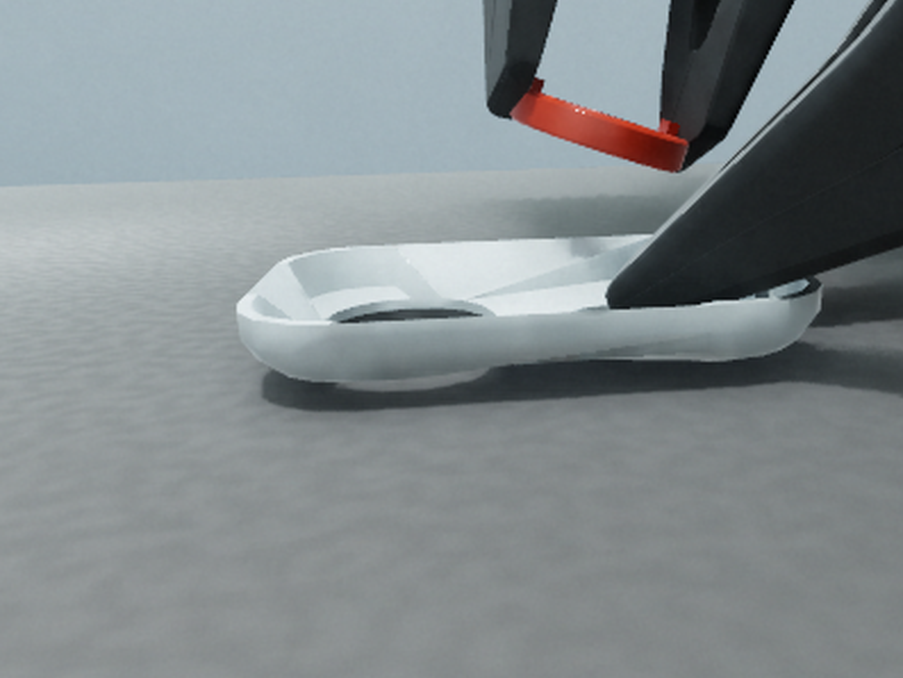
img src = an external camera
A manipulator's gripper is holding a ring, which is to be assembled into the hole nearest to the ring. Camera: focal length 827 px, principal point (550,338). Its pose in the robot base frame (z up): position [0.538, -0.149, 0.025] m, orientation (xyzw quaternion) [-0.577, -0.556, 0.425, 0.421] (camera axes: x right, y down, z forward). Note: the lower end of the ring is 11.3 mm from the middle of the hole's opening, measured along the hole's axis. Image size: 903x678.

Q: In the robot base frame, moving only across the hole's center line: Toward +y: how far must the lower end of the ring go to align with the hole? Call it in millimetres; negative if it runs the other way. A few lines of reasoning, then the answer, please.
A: Move to the right ≈ -7.5 mm, along [0.03, 1.00, 0.00]
Move further from the camera ≈ -25.3 mm, along [-1.00, 0.03, 0.00]
y: -7.5 × 1.0 + -25.3 × 0.03 = -8.3 mm
Answer: -8.3

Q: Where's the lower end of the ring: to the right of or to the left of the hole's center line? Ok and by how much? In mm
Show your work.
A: Lower end at (591,143), hole at (527,273)
Gap along the axis ≈ 11.3 mm
Pushed straight in, it lands at (592,232)
Its miss has a component of 64.2 px to the right
Scale that way ≈ 8.56 px/mm
Offset = 64.2 / 8.56 = 7.5 mm
Answer: 7.5 mm right

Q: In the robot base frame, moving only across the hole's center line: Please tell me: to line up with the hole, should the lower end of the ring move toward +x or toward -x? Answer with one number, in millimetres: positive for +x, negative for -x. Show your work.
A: Move to the right ≈ -7.5 mm, along [0.03, 1.00, 0.00]
Move further from the camera ≈ -25.3 mm, along [-1.00, 0.03, 0.00]
x: -7.5 × 0.03 + -25.3 × -1.0 = 25.1 mm
Answer: 25.1

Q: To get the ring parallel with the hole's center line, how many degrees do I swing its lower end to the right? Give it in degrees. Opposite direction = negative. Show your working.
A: Lower end at (591,143)
10 mm back along its center line: (616,65)
If it were straight, that would be at (591,61)
The difference has a component of 25.7 px to the right
At about 8.06 px/mm, that's 25.7 / 8.06 = 3.2 mm
Its upper end leans asin(3.2 / 10) = 19° that way, so its lower end points to the left
Answer: 19

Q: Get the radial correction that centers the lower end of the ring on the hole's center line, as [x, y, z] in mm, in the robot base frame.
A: [25.0, -8.3, 0.0]

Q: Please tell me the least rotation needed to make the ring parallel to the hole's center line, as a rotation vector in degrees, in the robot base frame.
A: [19, 0, 0]

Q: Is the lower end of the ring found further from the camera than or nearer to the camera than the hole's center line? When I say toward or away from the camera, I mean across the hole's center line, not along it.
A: further

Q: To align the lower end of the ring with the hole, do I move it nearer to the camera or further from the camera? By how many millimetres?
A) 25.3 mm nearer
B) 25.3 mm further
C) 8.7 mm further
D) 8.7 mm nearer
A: A

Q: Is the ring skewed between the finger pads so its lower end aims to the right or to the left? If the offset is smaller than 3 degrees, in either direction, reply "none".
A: none
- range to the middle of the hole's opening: 8.5 cm
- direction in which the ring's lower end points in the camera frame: [-0.30, 0.92, 0.27]
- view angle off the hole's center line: 78 degrees
